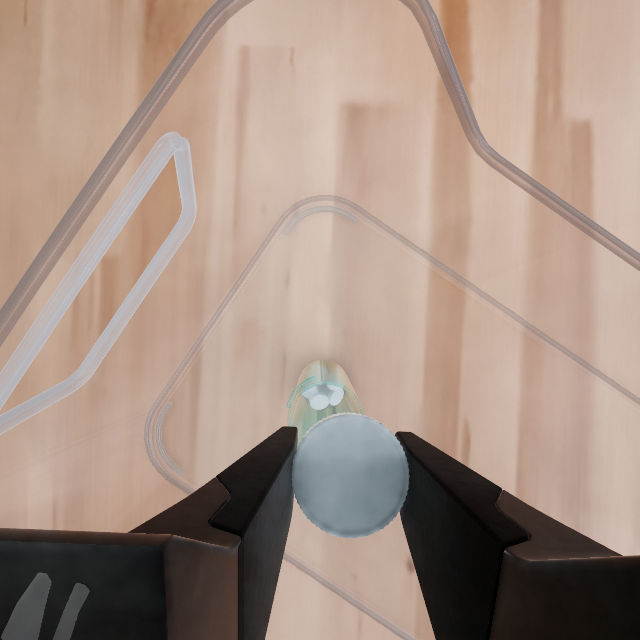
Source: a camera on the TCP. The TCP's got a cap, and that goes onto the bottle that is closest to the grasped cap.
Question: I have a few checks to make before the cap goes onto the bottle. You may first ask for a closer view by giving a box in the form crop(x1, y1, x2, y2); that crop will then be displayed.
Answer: crop(210, 290, 450, 530)
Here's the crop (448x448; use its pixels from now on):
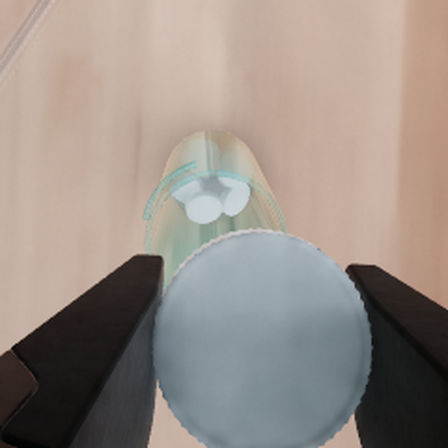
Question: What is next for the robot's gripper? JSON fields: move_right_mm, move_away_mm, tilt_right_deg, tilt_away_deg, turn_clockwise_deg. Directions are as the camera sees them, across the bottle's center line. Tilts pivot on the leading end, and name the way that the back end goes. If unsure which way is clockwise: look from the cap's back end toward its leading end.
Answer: {"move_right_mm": -4.0, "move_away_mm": -6.1, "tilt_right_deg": -2, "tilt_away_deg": 11, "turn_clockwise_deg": 0}
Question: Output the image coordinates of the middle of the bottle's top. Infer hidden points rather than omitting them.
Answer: (216, 243)
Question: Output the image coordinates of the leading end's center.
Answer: (258, 334)
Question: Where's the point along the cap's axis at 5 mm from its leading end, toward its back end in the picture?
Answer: (261, 342)
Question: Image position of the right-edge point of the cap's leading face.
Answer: (360, 320)
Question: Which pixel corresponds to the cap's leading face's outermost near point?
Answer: (242, 228)
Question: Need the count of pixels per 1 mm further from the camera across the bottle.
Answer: 6.3
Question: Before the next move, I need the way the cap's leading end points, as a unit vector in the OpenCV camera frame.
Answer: [-0.01, 0.18, 0.98]
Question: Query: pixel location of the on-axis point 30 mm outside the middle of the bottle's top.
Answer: (221, 310)
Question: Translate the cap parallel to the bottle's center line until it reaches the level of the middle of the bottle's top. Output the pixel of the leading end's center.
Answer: (247, 277)
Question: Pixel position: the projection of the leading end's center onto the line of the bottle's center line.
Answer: (220, 292)
